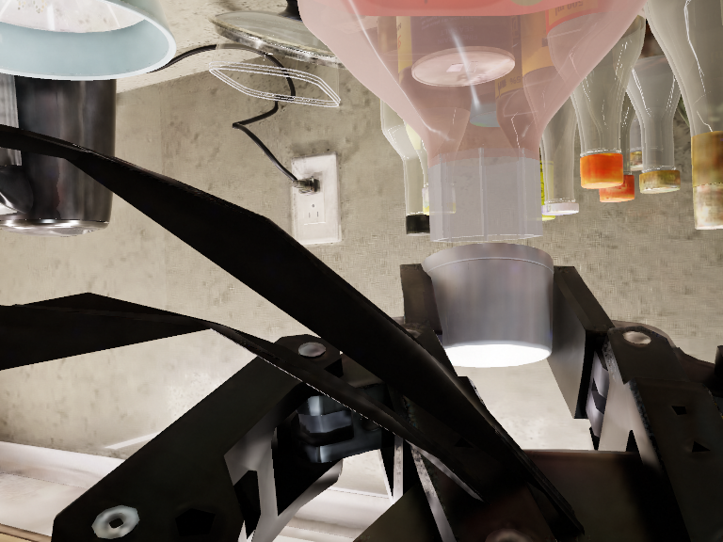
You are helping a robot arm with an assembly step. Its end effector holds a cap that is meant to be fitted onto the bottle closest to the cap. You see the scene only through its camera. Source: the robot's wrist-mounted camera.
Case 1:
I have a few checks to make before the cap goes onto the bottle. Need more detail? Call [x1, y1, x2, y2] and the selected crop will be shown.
[370, 210, 600, 440]
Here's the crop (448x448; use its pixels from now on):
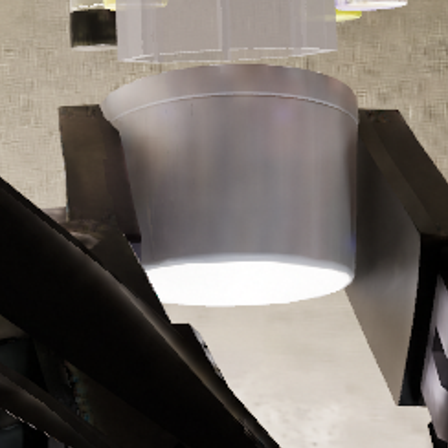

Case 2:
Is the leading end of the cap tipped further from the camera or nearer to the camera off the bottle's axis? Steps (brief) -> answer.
If it were straight, the cap would be seen about 89° from end-on
It's seen about 71° from end-on
Its tail end leans 89 - 71 = 18° nearer to the camera, so its leading end points further from the camera
So: further

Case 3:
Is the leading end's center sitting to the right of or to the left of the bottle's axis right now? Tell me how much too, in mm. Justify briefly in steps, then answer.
Leading end at x=225, y=107, bottle at x=225, y=55
Gap along the axis ≈ 6.6 mm
Pushed straight on, it lands at x=223, y=56
Its miss has a component of 1.6 px to the left
Scale that way ≈ 7.91 px/mm
Offset = 1.6 / 7.91 = 0.2 mm
So: left, 0.2 mm
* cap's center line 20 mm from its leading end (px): x=232, y=258
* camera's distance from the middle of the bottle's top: 16.7 cm
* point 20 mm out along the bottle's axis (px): x=231, y=211
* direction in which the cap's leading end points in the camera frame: [0.02, -0.95, 0.32]
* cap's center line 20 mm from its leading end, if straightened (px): x=231, y=261
